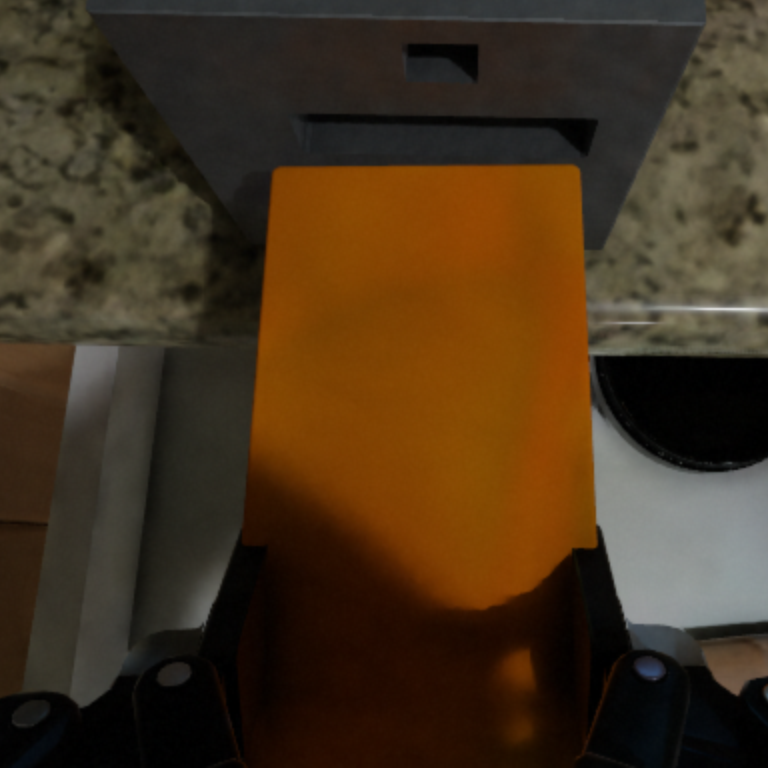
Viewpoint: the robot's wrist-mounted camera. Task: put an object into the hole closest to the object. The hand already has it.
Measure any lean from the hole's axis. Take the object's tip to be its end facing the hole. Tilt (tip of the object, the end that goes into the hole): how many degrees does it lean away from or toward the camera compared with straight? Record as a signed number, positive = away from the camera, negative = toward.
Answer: -2°
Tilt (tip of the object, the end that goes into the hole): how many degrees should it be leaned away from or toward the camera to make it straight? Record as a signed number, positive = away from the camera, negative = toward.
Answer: 2°
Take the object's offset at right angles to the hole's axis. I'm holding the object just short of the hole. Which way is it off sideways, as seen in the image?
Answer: Left.
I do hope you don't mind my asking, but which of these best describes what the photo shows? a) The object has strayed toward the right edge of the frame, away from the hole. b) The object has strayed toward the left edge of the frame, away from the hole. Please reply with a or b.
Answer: b
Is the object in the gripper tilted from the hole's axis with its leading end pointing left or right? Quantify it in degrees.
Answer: left, 1°
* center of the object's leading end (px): (428, 178)
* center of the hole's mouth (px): (444, 136)
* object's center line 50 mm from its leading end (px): (426, 404)
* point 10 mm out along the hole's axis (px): (443, 177)
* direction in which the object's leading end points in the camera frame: [-0.01, -0.96, 0.29]
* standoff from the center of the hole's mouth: 11 mm
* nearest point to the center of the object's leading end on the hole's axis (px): (443, 180)
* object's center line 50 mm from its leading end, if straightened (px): (421, 403)
